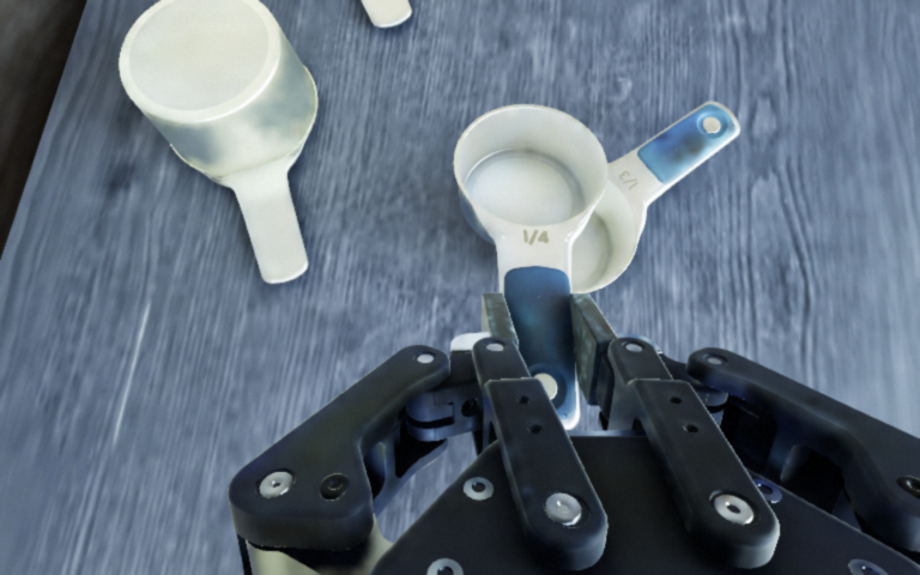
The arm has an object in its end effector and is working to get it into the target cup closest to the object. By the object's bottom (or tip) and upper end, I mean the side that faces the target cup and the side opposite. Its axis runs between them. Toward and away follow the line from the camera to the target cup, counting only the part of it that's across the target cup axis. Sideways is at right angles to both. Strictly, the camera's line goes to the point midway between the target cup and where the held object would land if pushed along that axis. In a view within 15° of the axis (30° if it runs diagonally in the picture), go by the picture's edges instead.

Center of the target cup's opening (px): [569, 225]
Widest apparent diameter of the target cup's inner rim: 134 px
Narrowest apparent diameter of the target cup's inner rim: 123 px
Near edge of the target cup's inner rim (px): [543, 284]
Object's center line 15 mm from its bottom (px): [527, 178]
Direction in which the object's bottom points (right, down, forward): [-0.02, 0.41, 0.91]
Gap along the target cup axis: 18.4 mm
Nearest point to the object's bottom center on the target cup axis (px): [578, 210]
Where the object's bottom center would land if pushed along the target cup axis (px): [517, 214]

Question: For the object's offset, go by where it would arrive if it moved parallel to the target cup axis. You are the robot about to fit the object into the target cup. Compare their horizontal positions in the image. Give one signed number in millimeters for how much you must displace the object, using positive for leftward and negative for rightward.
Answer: -24.4 mm

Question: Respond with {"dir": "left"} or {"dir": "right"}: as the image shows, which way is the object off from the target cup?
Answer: {"dir": "left"}

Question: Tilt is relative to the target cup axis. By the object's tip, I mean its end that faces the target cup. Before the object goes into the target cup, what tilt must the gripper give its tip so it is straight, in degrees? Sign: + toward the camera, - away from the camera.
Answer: -10°

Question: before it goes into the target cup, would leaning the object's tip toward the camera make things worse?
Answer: yes
